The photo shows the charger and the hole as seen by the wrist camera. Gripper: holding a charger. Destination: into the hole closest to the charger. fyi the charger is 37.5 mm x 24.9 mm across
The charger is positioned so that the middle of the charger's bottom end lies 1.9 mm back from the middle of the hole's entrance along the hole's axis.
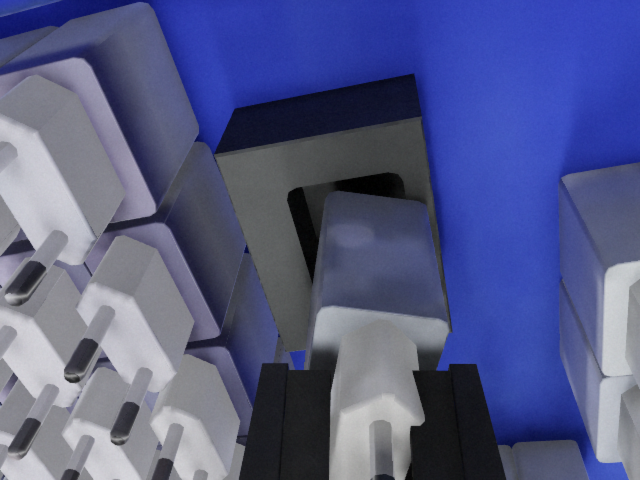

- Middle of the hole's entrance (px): (357, 248)
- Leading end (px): (365, 256)
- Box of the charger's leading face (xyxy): [309, 187, 429, 316]
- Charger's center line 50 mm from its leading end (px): (369, 414)
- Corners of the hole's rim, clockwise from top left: (283, 189), (401, 170), (423, 301), (321, 314)
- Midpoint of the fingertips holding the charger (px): (367, 408)
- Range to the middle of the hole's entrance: 15.6 cm
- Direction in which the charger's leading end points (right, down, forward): [0.05, -0.57, 0.82]
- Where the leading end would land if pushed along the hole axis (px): (365, 252)
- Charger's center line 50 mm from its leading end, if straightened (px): (364, 415)
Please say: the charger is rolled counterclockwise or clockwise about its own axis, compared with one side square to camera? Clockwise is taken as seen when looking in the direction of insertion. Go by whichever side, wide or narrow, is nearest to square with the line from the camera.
Clockwise
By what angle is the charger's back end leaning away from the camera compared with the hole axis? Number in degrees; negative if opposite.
-0.5
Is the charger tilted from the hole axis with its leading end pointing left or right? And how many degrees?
Left, 1.1 deg
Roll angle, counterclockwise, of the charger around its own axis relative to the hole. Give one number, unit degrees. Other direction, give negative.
-19.9
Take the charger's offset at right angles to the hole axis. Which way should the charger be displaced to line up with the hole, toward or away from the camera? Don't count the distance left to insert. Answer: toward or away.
toward
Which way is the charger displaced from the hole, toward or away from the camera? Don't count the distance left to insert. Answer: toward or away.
away
